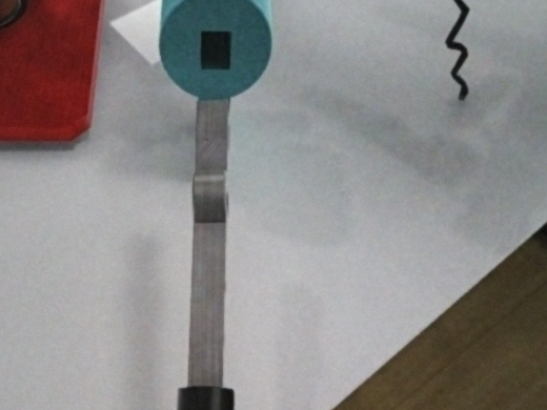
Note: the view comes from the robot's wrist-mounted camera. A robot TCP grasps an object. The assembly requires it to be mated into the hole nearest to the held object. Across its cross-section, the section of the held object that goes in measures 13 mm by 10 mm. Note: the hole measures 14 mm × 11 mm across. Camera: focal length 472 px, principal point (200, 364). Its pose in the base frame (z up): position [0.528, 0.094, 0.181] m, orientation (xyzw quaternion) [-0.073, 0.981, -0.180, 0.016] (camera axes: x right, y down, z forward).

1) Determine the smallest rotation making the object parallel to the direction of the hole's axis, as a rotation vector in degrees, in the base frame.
[9, 1, 1]
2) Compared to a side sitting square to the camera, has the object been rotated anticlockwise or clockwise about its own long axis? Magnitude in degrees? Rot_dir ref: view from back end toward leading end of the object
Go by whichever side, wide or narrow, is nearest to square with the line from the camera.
anticlockwise, 6 deg
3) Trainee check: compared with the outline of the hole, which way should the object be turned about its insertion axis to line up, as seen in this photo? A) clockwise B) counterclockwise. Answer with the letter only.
A
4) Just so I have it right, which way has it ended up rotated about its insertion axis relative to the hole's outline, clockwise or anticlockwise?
Anticlockwise
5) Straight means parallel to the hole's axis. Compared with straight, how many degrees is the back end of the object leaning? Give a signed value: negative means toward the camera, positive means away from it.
+9°
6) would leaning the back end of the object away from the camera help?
no
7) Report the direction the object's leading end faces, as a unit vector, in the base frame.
[0.12, -0.98, 0.15]
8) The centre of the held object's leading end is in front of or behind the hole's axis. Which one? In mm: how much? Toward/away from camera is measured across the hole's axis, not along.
in front, 0.6 mm
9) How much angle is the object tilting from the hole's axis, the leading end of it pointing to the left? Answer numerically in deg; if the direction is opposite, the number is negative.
-1
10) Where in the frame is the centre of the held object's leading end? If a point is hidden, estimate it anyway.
(214, 114)
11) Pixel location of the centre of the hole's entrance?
(215, 51)
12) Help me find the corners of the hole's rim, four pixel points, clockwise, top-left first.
(199, 31), (231, 31), (229, 69), (200, 69)
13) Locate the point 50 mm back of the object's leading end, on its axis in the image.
(210, 253)
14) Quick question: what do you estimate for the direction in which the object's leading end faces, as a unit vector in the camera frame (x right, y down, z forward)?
[0.03, -0.98, 0.21]
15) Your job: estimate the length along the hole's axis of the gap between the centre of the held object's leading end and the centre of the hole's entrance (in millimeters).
31.0 mm
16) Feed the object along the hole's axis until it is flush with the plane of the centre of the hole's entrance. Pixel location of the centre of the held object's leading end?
(214, 49)
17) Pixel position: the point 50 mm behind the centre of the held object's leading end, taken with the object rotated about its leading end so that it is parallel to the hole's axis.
(212, 240)
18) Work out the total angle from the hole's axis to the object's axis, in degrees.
9 deg
